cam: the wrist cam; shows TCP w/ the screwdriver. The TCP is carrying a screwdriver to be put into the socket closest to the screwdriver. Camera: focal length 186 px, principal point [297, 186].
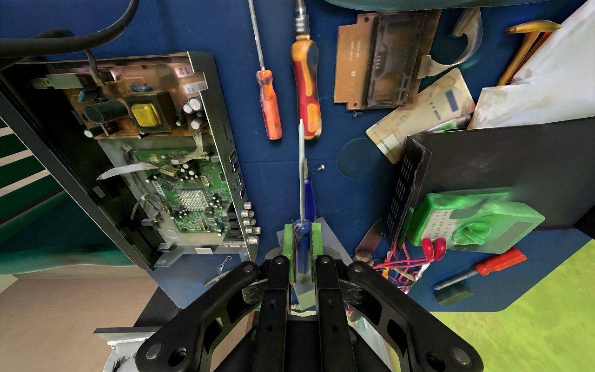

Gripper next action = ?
Tilt the screwdriver's tail end 5° left, pivoting on its leading end. Move the screwdriver 2.2 mm right and 2.6 mm to the far side. Then guide it straight in.
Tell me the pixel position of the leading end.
[303, 268]
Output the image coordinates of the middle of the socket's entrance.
[306, 275]
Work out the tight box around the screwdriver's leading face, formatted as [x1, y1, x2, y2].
[295, 261, 310, 275]
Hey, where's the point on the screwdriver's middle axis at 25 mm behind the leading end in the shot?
[303, 251]
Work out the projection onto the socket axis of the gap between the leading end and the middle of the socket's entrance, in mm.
18.3
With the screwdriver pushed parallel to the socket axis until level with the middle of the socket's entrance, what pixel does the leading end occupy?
[304, 278]
